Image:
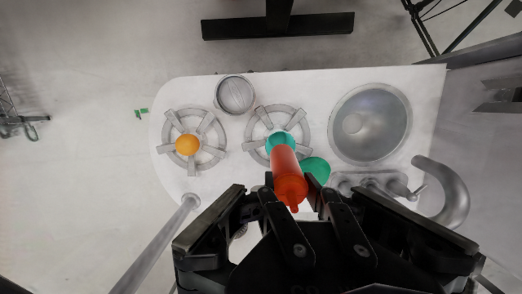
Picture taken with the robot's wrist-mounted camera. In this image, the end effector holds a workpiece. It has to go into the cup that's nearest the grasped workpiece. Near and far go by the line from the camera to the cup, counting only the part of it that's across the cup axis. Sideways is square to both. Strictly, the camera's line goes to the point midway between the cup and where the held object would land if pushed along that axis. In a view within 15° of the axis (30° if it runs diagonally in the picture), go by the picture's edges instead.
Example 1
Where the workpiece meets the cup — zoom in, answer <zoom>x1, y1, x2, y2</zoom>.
<zoom>220, 110, 340, 230</zoom>
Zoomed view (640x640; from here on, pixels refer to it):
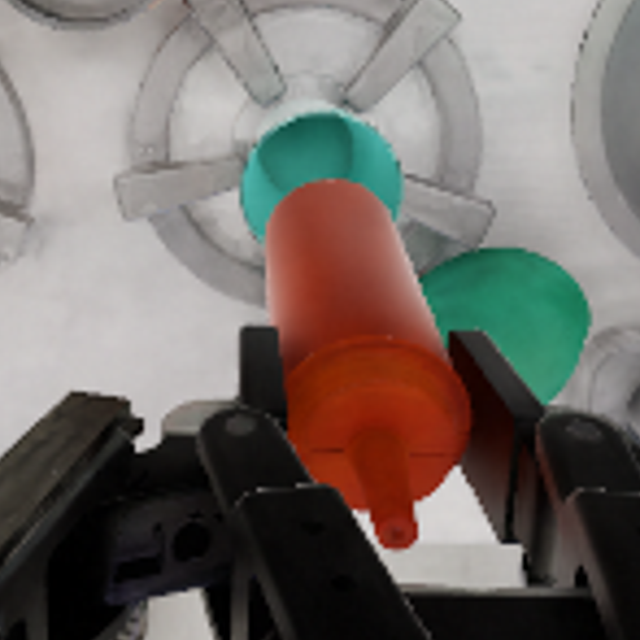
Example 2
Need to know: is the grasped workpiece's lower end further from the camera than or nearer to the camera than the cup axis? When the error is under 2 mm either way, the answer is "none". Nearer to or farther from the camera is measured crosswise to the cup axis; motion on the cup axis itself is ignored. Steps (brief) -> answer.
Leading end at (329, 239), cup at (321, 191)
Gap along the axis ≈ 26.8 mm
Pushed straight in, it lands at (320, 213)
Its miss has a component of 19.6 px further from the camera
Scale that way ≈ 3.26 px/mm
Offset = 19.6 / 3.26 = 6.0 mm
Final answer: further
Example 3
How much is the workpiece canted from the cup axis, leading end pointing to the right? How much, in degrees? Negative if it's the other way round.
2
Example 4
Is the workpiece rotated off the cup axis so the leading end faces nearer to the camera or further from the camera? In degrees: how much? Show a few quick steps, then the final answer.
If it were straight, the workpiece would be seen about 18° from end-on
It's seen about 23° from end-on
Its back end leans 23 - 18 = 5° further from the camera, so its leading end points nearer to the camera
Final answer: 5 deg nearer
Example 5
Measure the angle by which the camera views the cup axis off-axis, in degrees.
15
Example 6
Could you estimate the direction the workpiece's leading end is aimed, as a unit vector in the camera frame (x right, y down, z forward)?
[0.03, -0.34, 0.94]
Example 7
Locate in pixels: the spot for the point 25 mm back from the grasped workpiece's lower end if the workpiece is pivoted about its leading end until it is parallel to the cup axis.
(339, 269)
